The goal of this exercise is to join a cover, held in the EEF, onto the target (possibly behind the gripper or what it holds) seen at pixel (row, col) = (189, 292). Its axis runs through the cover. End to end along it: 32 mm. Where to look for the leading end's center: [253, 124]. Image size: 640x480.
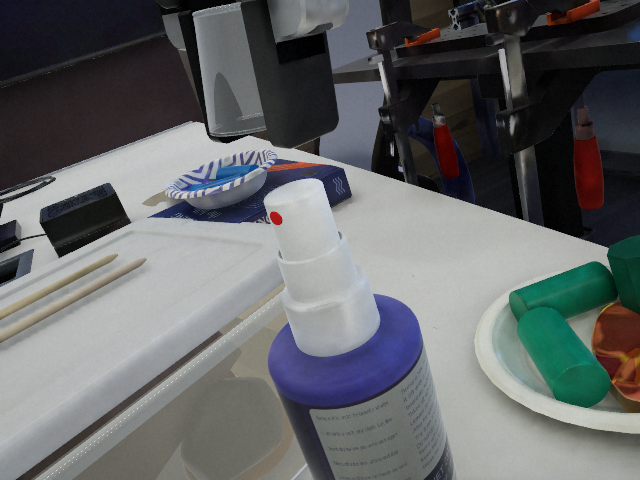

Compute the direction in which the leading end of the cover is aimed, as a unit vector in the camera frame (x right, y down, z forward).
[0.17, 0.90, 0.40]
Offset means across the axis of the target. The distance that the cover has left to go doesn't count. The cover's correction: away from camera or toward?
Toward the camera.
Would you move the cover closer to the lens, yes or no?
Yes
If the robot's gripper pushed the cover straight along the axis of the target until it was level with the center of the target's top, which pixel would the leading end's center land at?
[274, 183]
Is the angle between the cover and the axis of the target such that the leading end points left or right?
Left
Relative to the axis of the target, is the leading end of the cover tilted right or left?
Left
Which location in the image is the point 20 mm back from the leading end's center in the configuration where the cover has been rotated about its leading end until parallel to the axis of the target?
[229, 53]
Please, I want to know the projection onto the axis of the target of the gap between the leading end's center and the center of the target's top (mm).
19 mm
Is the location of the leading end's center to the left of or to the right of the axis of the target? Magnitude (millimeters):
Left, 4 mm
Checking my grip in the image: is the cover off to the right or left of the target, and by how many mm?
Left, 4 mm
